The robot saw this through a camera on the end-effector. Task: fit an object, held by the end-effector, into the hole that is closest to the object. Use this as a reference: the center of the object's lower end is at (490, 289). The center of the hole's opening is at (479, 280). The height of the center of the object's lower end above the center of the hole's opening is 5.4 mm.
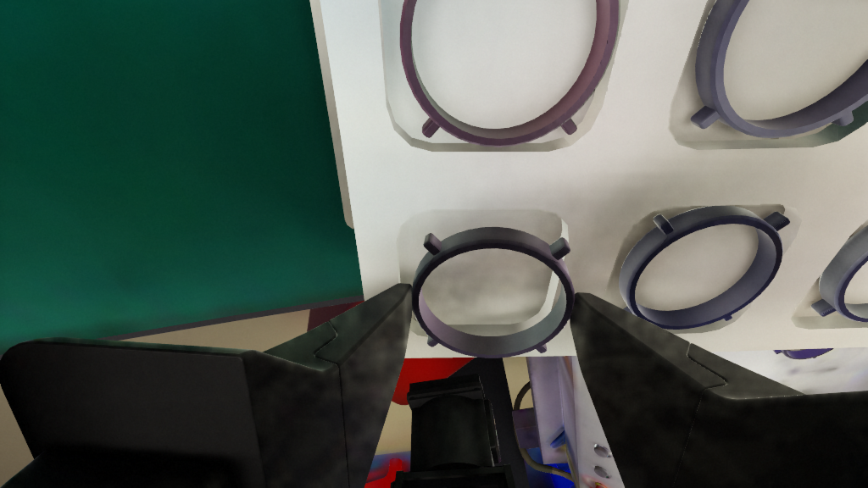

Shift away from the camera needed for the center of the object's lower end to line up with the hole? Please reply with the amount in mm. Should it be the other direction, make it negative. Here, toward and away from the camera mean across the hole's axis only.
+0.2
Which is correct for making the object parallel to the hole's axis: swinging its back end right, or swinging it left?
right
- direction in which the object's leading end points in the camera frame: [0.08, -0.58, 0.81]
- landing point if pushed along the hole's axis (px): (487, 278)
